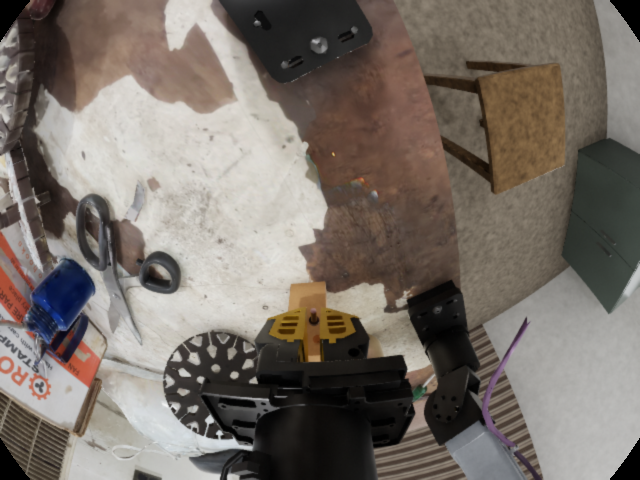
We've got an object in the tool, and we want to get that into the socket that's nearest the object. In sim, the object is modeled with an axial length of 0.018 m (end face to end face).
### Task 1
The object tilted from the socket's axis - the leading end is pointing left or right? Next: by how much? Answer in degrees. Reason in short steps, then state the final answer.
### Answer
Leading end at [314, 321]
10 mm back along its center line: [313, 315]
If it were straight, that would be at [312, 313]
The difference has a component of 0.6 px right
At about 1.32 px/mm, that's 0.6 / 1.32 = 0.5 mm
Its tail end leans asin(0.5 / 10) = 3° that way, so its leading end points left
=> 3° left

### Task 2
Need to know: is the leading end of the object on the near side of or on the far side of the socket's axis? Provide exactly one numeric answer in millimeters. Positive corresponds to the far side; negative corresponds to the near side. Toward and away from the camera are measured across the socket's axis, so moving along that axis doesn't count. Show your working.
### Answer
Leading end at [314, 321], socket at [317, 338]
Gap along the axis ≈ 30.5 mm
Pushed straight in, it lands at [318, 341]
Its miss has a component of 2.5 px to the near side
Scale that way ≈ 0.94 px/mm
Offset = 2.5 / 0.94 = 2.7 mm
=> -2.7

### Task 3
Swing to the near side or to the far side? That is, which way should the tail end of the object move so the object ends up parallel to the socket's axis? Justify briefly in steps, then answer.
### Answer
Leading end at [314, 321]
10 mm back along its center line: [313, 315]
If it were straight, that would be at [312, 313]
The difference has a component of 1.9 px to the near side
At about 1.03 px/mm, that's 1.9 / 1.03 = 1.8 mm
Its tail end leans asin(1.8 / 10) = 10° that way, so its leading end points to the far side
=> far side
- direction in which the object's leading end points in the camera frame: [0.02, 0.69, 0.72]
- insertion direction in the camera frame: [0.10, 0.80, 0.59]
